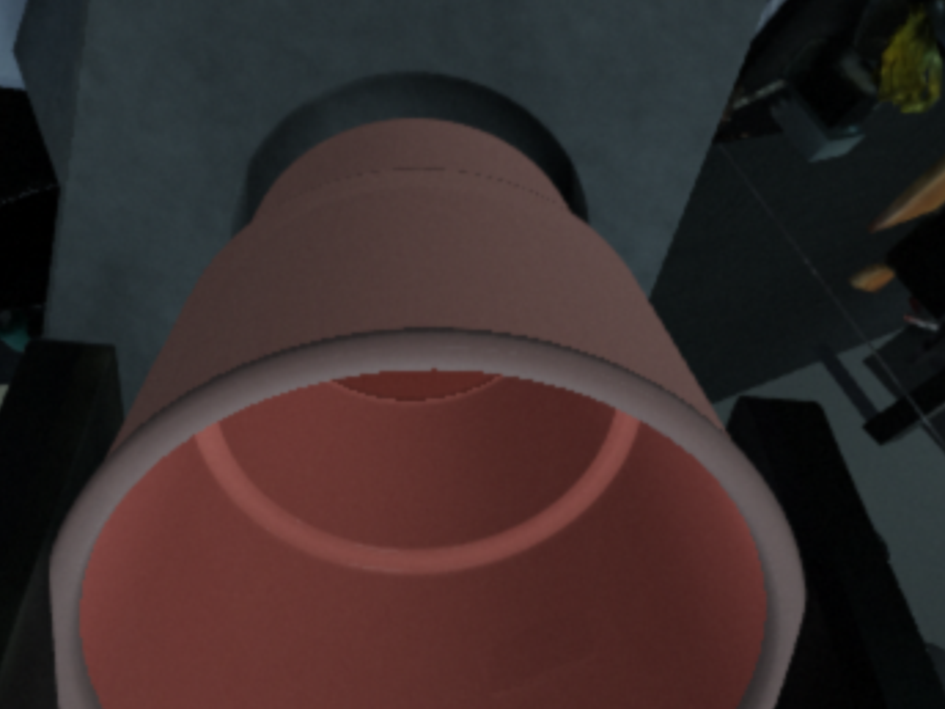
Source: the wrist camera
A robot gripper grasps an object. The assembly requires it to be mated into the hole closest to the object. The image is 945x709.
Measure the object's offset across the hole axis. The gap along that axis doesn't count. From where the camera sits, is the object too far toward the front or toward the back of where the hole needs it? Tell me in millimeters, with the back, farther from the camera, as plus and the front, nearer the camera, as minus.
+2.7 mm

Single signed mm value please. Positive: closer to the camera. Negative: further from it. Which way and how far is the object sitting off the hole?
-2.7
